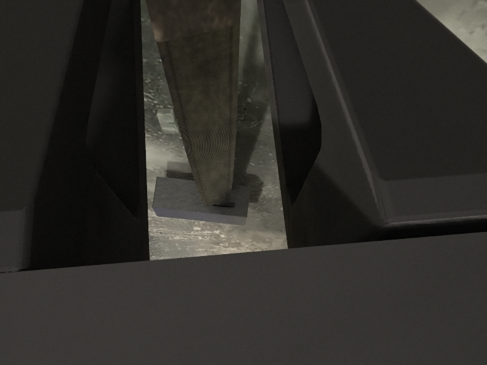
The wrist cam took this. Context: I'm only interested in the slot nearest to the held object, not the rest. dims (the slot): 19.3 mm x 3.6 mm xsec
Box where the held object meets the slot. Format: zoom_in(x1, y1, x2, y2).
zoom_in(170, 150, 270, 250)
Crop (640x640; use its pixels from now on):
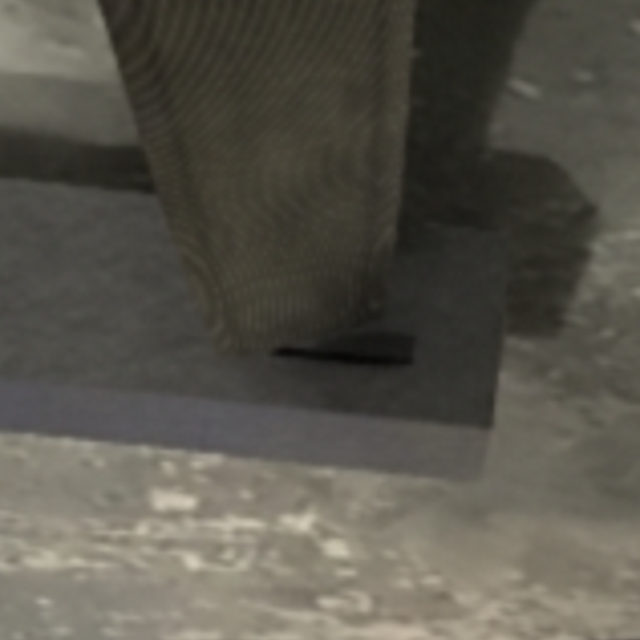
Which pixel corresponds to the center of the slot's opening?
(319, 342)
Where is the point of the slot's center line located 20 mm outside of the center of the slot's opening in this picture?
(318, 294)
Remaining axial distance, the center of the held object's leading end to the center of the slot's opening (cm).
Can't tell exactly from nearly end-on: about 0.00 to 1.40 cm. A side view would help.
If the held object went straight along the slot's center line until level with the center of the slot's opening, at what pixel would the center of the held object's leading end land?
(300, 343)
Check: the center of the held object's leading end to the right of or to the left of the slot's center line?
left
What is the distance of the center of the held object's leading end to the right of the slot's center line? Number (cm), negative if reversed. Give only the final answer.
-0.19
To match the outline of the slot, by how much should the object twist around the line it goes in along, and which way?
Clockwise, 21°.
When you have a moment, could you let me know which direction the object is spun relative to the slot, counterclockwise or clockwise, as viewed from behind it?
Counterclockwise
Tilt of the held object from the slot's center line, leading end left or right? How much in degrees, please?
1 deg right
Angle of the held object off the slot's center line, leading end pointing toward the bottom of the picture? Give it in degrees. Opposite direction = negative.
0
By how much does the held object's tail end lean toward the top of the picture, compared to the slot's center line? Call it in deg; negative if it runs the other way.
0
